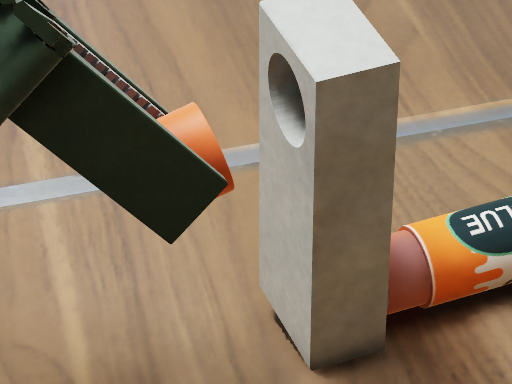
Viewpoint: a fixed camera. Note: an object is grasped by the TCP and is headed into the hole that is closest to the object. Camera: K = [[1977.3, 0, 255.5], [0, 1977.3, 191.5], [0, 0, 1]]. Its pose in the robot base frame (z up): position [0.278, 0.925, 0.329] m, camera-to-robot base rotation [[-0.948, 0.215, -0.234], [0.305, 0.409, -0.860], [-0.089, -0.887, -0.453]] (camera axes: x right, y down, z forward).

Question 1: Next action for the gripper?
Tilt the object's rear end 11° up in the image and 9° closer to the camera, pivoting on its leading end. Shift the object 8 mm up in the image and 6 mm farther from the camera. Then guide it straight in.
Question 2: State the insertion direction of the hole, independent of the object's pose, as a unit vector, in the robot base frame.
[-1.00, -0.06, 0.00]
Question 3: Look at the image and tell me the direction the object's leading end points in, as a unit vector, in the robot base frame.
[-0.97, 0.00, 0.24]
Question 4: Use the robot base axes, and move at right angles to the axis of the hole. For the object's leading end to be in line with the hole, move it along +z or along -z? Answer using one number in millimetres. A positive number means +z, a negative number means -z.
4
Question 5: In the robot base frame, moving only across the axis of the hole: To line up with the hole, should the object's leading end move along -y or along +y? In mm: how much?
-y, 8 mm
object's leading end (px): (213,145)
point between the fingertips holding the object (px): (170,177)
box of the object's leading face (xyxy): [192, 102, 234, 189]
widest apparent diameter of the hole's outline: 97 px
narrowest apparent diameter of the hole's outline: 30 px
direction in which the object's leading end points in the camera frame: [0.90, -0.42, 0.12]
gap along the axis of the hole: 26 mm
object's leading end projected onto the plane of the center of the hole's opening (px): (298,124)
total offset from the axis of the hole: 9 mm
